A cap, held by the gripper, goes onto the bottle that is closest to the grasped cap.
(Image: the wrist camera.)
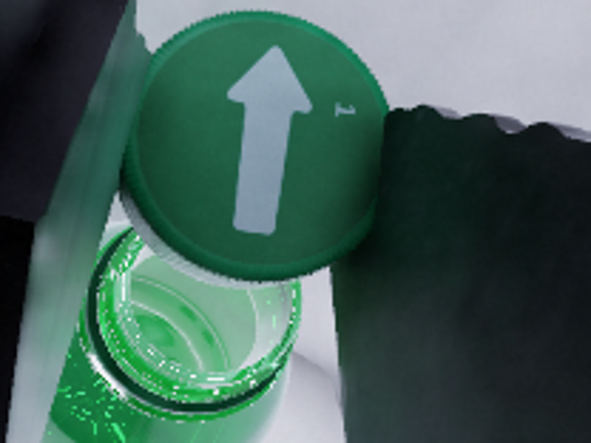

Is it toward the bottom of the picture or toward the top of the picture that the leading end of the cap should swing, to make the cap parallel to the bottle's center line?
Down
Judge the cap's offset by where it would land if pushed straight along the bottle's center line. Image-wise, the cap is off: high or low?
High
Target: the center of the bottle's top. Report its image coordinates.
[212, 292]
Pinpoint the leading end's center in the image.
[242, 161]
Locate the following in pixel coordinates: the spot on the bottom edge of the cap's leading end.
[237, 288]
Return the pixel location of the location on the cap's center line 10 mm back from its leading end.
[260, 144]
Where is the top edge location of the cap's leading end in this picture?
[247, 41]
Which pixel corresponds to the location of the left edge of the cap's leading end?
[113, 147]
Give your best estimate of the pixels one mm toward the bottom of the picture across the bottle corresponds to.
7.2
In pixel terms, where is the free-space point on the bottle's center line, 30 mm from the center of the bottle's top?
[279, 226]
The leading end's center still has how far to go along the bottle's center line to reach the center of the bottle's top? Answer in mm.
18.8 mm
